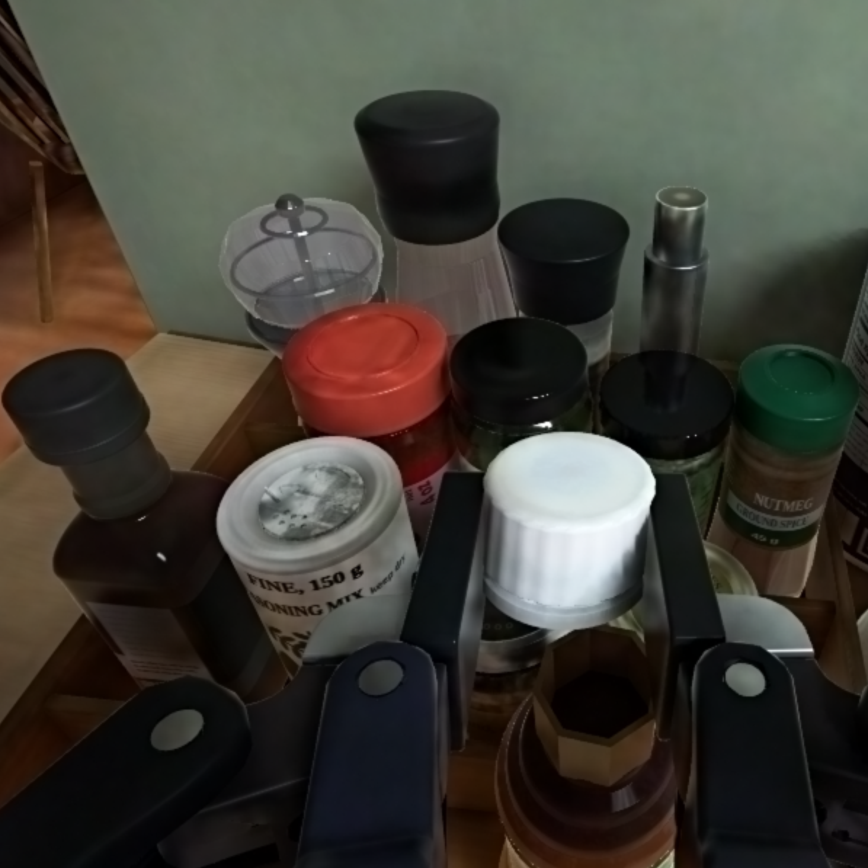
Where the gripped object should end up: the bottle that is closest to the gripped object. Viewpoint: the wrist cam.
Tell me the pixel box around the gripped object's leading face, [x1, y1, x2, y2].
[477, 511, 651, 631]
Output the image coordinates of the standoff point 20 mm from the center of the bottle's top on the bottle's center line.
(599, 619)
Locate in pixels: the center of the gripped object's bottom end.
(565, 565)
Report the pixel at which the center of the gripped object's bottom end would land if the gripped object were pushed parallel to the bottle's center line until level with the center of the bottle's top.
(568, 643)
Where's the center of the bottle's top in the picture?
(598, 679)
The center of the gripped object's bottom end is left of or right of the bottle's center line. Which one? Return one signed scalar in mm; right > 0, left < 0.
-5.8
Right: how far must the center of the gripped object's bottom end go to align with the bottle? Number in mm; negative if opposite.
5.8
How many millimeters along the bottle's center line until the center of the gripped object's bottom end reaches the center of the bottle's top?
25.1 mm
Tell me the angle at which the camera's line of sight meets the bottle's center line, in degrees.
28°
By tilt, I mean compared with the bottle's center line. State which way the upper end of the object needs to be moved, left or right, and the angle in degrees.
Left, 3 degrees
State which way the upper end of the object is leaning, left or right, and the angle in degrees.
Right, 3 degrees
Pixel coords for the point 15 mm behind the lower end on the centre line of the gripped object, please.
(569, 494)
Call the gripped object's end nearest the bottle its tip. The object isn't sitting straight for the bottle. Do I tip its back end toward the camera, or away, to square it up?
Toward
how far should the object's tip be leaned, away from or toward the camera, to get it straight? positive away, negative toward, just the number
+13°
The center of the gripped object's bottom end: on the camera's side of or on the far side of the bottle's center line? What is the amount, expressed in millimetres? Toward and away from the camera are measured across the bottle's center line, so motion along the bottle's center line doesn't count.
far side, 7.4 mm
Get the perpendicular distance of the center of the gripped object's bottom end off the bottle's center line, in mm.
9.4 mm
